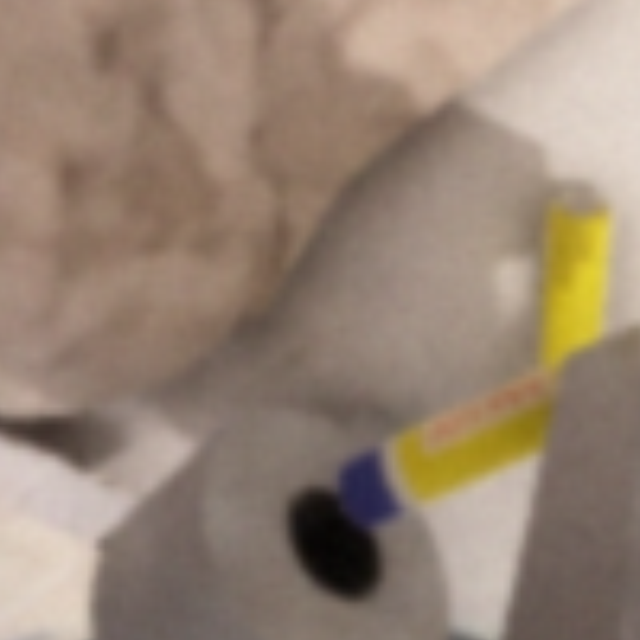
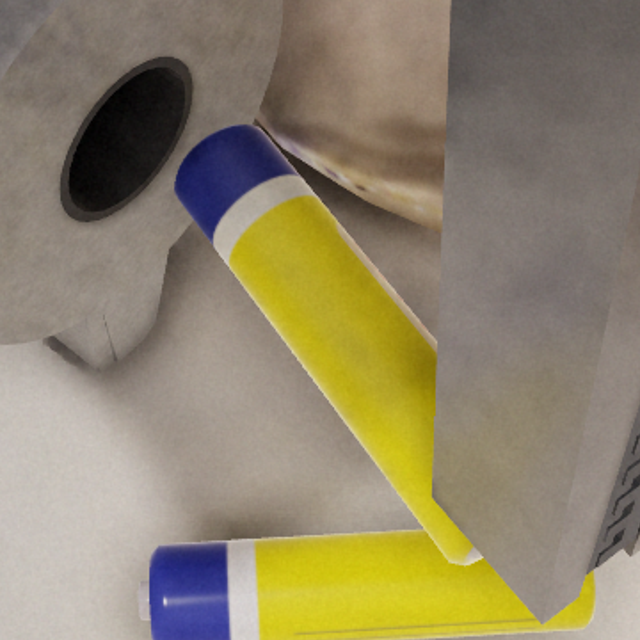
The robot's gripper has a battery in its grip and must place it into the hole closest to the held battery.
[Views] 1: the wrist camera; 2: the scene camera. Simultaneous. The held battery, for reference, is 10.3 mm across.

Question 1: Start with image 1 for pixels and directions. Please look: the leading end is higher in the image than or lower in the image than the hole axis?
Higher
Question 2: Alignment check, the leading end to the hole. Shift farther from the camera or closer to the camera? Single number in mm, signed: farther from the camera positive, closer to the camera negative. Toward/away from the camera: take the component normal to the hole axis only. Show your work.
Image 1: leading end at (346, 499), hole at (336, 542)
Image 2: leading end at (209, 150), hole at (129, 140)
Let g be the gap along the axis, d the offset away from image 1's camera, and s the offset downward in image 1
s ≈ -3.7 mm
In image 1 it looks 4.4 mm out along the axis: 0.81 g + 0.59 d + 0.01 s = 4.4
In image 2 it looks -3.6 mm across the axis (down is positive): 0.76 d + 0.65 s = -3.6
Solving: g = 6.6 mm, d = -1.6 mm
Final answer: +1.6
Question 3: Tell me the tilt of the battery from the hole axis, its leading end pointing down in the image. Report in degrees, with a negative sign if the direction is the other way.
-15
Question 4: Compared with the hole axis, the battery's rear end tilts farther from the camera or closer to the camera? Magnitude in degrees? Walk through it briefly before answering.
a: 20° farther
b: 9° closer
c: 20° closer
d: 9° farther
If it were straight, the battery would be seen about 55° from end-on
It's seen about 64° from end-on
Its rear end leans 64 - 55 = 9° farther from the camera, so its leading end points closer to the camera
Final answer: d
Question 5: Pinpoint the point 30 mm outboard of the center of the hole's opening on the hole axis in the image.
(480, 421)
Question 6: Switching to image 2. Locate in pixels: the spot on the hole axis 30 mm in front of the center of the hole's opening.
(380, 314)
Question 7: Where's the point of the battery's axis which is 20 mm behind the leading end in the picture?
(330, 304)
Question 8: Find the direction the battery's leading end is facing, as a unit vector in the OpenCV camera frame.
[-0.55, -0.68, 0.48]
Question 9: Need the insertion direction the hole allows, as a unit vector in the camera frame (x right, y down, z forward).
[-0.77, -0.50, 0.39]
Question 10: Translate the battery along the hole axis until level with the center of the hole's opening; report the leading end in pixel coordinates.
(157, 115)
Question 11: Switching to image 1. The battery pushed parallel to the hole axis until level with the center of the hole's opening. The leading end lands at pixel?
(315, 526)
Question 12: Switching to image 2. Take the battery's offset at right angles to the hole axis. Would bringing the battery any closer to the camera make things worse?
No
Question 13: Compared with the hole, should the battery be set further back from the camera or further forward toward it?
Further forward
